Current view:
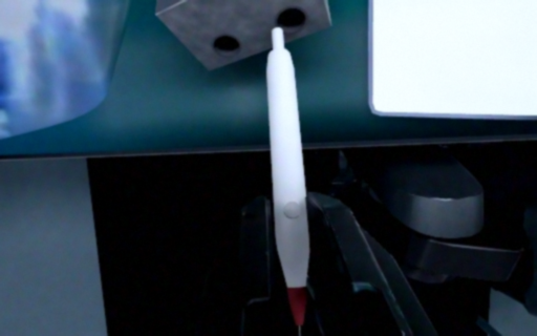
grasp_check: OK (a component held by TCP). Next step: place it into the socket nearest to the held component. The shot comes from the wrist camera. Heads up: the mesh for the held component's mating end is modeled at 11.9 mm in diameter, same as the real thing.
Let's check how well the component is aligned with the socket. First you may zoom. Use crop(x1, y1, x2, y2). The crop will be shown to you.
crop(200, 0, 350, 150)
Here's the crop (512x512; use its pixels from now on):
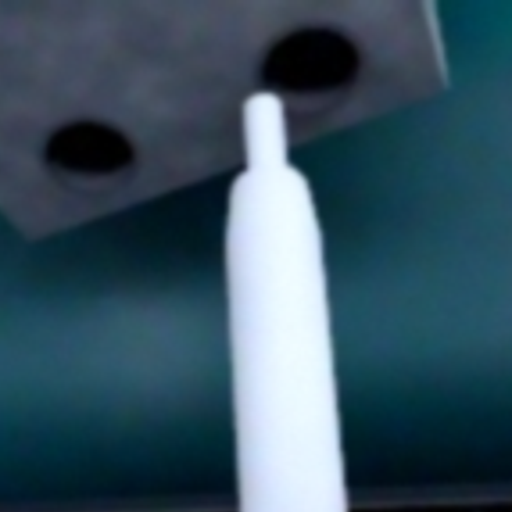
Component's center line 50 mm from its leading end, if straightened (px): [286, 435]
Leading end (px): [263, 109]
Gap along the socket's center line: 8 mm
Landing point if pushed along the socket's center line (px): [259, 63]
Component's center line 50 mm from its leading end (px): [286, 440]
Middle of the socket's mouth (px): [310, 71]
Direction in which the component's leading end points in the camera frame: [-0.04, -0.94, 0.35]
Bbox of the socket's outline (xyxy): [261, 28, 359, 111]

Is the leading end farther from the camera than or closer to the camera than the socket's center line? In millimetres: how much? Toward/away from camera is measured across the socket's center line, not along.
Closer, 3 mm

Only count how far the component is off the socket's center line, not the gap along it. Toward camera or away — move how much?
3 mm away from the camera.
